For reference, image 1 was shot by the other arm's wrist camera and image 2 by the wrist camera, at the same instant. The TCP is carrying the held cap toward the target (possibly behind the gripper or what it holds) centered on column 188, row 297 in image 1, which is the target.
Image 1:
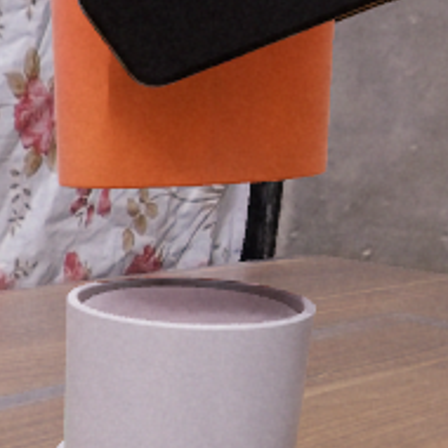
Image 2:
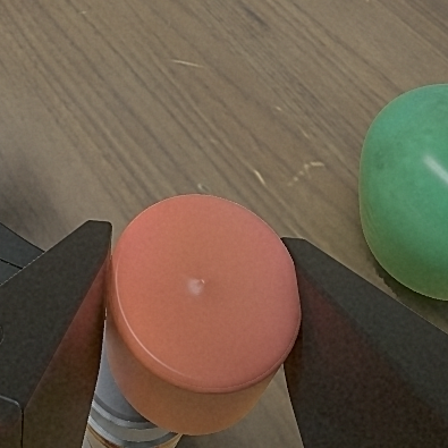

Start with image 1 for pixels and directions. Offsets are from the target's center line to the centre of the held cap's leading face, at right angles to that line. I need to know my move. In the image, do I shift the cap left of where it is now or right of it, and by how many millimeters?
Right of it, 1.0 mm
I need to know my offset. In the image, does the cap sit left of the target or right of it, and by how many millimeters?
Left of it, 1.0 mm
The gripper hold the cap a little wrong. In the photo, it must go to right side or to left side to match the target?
Right side
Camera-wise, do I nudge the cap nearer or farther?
nearer
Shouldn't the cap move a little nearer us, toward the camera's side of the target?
Yes
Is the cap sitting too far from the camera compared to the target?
Yes
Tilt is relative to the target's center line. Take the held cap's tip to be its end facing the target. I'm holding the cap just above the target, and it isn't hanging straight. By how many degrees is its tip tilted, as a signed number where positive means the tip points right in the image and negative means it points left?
4°
